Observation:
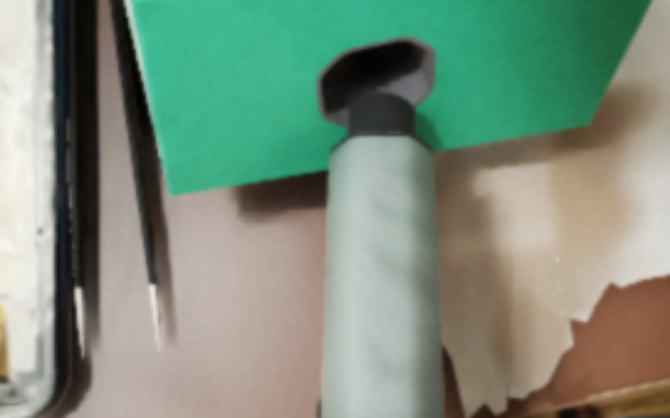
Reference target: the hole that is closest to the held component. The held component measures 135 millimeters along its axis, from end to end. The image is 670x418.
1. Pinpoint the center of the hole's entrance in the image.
[376, 84]
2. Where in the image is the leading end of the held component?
[381, 113]
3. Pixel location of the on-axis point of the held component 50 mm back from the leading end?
[383, 384]
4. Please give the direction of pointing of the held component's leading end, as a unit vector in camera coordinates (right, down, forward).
[-0.02, -0.87, 0.49]
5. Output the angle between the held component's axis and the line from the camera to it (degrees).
47°
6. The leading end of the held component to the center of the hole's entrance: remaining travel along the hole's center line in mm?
1.4 mm
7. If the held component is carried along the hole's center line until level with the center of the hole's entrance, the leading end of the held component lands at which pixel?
[379, 106]
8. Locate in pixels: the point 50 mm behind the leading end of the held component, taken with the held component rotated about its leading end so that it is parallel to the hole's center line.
[477, 383]
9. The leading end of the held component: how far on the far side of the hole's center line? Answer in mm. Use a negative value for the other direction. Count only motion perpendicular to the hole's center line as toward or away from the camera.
5.6
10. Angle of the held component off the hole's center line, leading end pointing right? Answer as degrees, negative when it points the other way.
14
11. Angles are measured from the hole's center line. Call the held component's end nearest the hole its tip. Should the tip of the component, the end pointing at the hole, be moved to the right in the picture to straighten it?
No
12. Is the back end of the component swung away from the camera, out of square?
No
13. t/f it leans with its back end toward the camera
true
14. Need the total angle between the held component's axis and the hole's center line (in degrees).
17°
